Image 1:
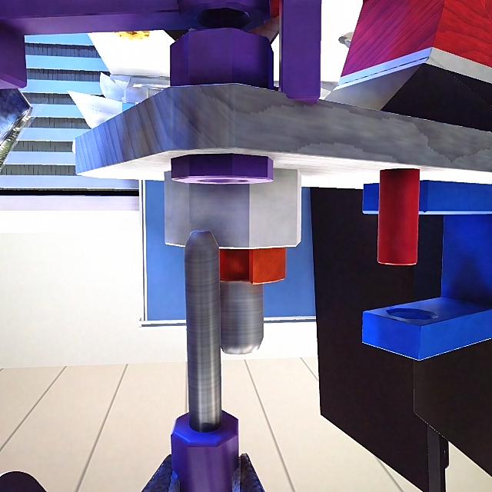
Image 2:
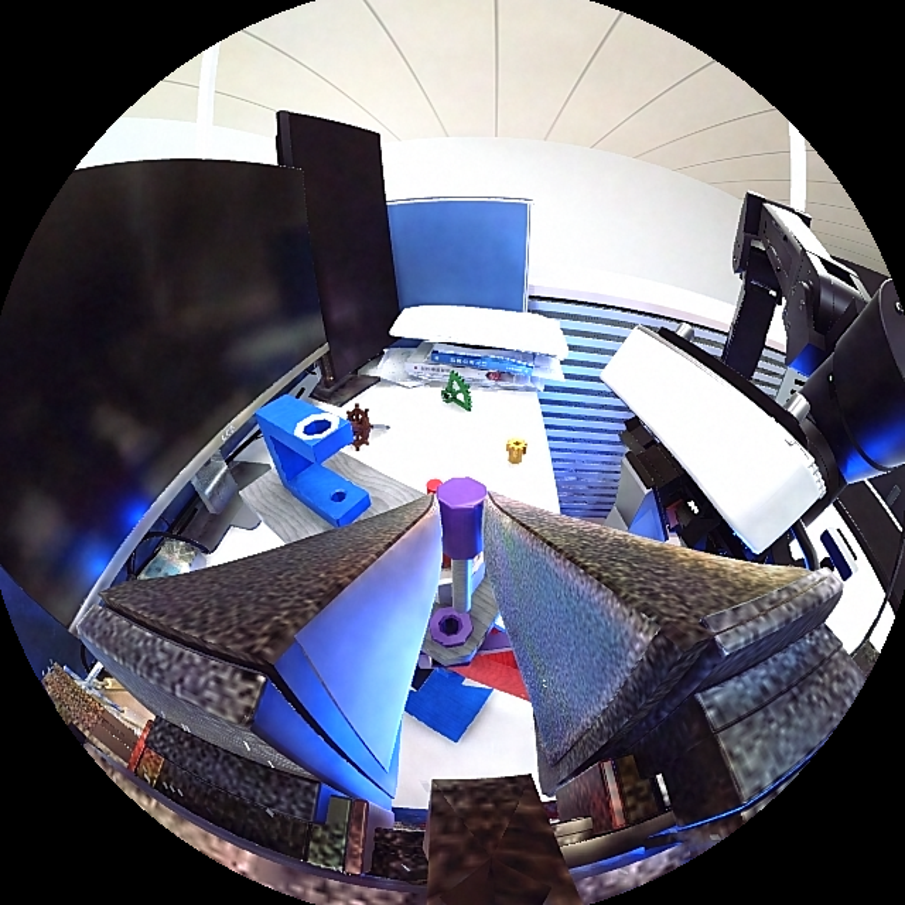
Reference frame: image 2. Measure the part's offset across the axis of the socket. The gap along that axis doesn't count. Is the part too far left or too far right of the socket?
right
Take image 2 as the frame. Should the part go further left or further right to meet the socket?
left
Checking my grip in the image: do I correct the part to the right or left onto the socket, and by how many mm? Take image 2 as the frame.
Left, 4 mm
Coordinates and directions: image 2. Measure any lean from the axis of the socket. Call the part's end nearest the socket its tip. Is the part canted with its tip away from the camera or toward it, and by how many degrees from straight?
Tip toward the camera, 5°
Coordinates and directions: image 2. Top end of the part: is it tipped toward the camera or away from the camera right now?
away
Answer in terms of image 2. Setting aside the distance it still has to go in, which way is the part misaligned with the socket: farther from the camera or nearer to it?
Farther
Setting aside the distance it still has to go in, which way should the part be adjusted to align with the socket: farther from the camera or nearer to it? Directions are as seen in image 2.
Nearer
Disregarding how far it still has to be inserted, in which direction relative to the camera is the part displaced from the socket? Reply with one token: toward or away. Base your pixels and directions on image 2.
away
